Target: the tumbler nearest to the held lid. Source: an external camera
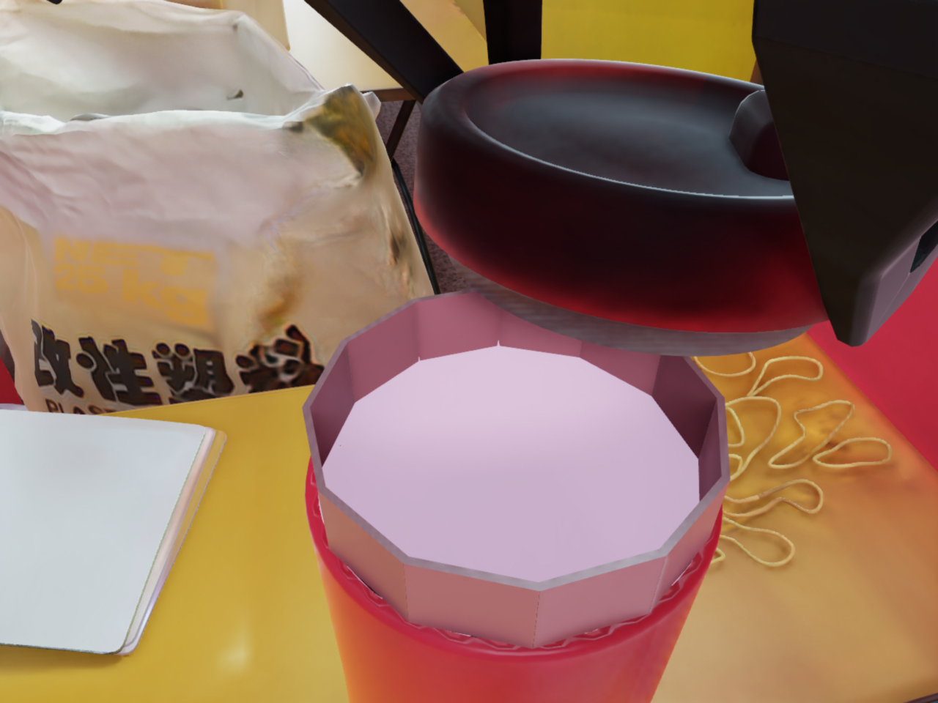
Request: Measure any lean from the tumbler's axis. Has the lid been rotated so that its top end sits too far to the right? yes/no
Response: yes
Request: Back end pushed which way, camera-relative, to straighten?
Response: Toward the camera.
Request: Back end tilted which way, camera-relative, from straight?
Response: Away from the camera.
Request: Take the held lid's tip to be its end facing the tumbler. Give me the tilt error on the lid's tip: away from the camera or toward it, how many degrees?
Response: Toward the camera, 5.4°
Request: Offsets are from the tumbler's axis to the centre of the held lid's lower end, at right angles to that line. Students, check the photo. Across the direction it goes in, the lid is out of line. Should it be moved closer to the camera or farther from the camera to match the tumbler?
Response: Closer
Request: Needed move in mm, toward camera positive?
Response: 28.0 mm
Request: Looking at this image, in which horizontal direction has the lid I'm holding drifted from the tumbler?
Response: To the right.
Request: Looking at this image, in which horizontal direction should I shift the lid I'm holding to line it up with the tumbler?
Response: To the left.
